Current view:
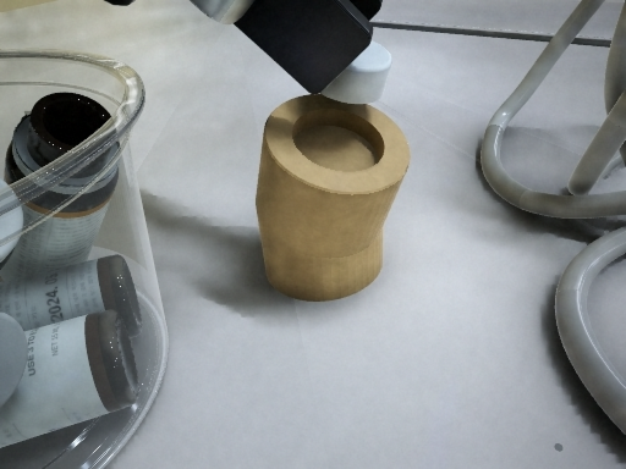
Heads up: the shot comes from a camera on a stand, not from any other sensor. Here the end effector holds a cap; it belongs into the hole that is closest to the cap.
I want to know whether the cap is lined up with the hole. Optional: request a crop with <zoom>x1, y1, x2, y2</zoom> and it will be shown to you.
<zoom>240, 10, 430, 200</zoom>
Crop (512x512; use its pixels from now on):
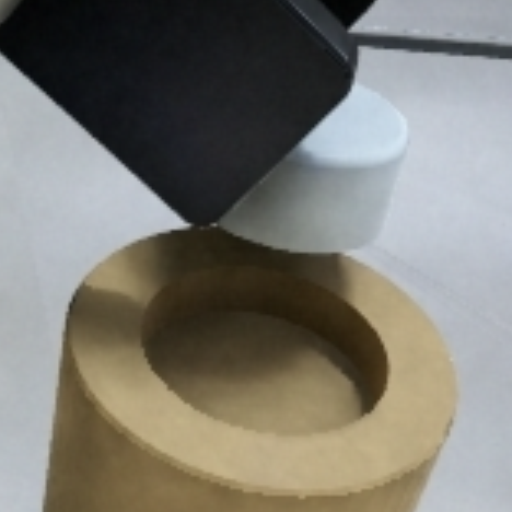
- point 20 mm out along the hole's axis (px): x=311, y=177
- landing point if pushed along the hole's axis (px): x=268, y=262
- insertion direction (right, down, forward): [-0.17, 0.62, 0.76]
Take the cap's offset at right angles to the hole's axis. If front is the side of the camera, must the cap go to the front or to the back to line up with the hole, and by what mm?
To the front, 14 mm.
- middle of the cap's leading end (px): x=285, y=199
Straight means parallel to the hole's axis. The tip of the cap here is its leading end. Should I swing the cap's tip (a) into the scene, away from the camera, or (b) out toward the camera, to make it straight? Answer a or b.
a
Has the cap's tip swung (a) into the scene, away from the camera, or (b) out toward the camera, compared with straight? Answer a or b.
b
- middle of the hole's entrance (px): x=265, y=346
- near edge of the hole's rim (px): x=244, y=429
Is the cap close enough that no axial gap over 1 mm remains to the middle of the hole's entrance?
no
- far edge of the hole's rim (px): x=284, y=272
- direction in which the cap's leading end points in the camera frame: [-0.17, 0.71, 0.69]
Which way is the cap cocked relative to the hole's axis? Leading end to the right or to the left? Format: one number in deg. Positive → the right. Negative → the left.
1.2
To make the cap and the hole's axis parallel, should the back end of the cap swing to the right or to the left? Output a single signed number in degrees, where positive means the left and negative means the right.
-1.2
